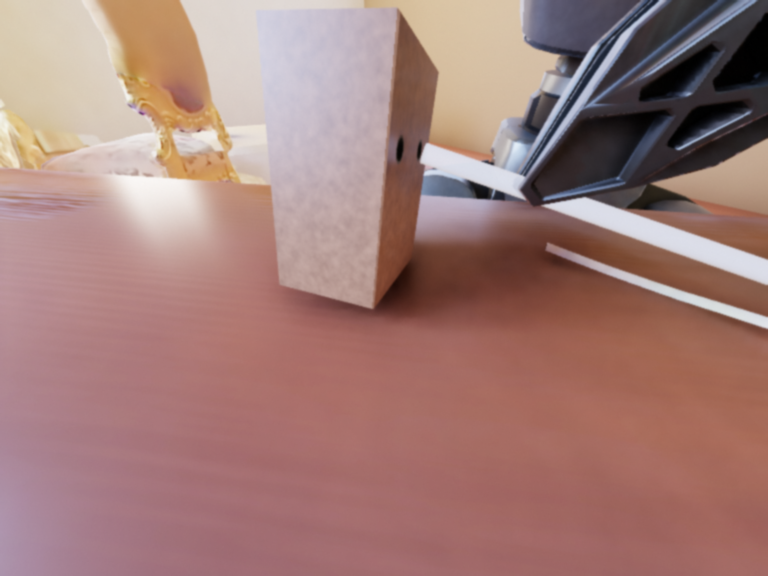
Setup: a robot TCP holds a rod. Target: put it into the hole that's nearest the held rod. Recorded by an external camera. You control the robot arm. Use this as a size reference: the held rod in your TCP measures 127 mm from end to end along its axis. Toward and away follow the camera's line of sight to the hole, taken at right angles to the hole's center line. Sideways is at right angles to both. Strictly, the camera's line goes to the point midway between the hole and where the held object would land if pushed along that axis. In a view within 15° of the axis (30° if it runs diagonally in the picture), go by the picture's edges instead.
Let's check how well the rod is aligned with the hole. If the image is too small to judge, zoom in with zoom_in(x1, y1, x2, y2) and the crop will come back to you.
zoom_in(360, 60, 550, 250)
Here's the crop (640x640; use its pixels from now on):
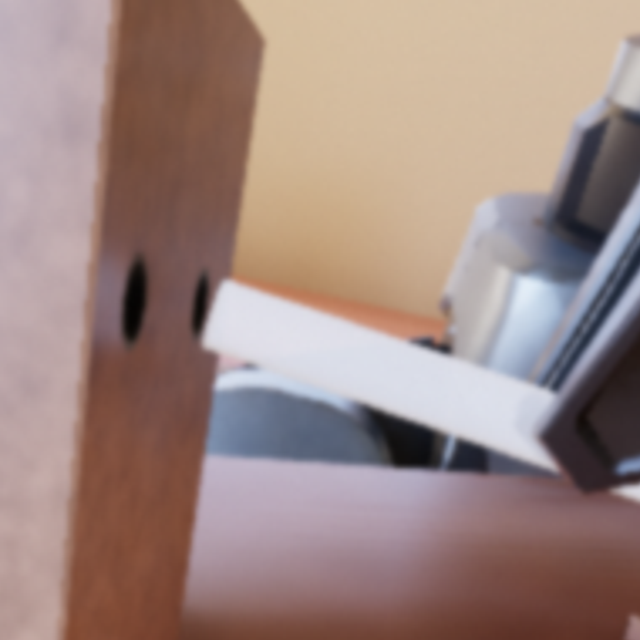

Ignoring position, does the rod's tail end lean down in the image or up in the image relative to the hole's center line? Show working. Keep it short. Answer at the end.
Leading end at (214, 313)
20 mm back along its center line: (450, 395)
If it were straight, that would be at (470, 341)
The difference has a component of 56.4 px down in the image
At about 14.25 px/mm, that's 56.4 / 14.25 = 4.0 mm
Its tail end leans asin(4.0 / 20) = 12° that way, so its leading end points up in the image
Answer: down
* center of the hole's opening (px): (134, 303)
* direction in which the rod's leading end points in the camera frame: [-0.92, -0.37, 0.11]
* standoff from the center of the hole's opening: 6.8 mm
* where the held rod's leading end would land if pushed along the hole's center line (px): (135, 305)
